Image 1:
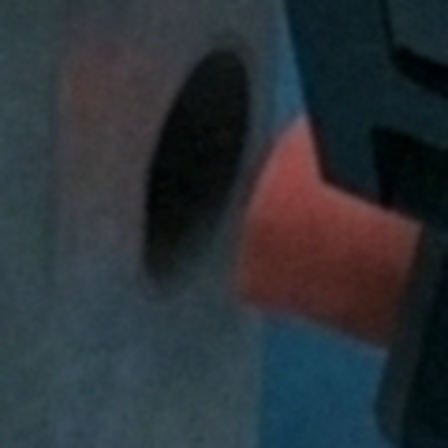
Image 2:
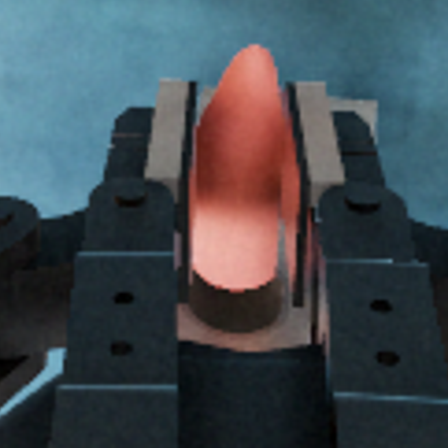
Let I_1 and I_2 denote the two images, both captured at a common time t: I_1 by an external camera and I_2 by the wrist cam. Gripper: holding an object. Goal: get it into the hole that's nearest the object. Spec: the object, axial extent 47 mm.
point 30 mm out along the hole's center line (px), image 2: [238, 172]
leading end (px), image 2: [235, 260]
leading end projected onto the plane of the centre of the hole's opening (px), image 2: [234, 287]
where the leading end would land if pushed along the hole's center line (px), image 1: [196, 185]
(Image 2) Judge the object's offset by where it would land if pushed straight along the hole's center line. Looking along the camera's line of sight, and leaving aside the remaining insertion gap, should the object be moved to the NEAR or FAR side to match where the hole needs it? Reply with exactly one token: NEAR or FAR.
NEAR
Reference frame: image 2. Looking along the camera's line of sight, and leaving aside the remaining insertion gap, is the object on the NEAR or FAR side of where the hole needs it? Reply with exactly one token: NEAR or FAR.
FAR
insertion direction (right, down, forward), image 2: [0.03, 0.80, 0.60]
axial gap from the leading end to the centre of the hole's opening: 7 mm
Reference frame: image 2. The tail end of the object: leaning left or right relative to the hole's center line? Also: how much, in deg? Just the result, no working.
right, 1 degree
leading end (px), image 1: [282, 209]
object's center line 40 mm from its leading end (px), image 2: [246, 78]
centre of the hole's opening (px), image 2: [234, 295]
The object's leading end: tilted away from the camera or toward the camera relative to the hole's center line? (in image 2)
toward
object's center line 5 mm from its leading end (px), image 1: [343, 231]
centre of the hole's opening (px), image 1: [196, 163]
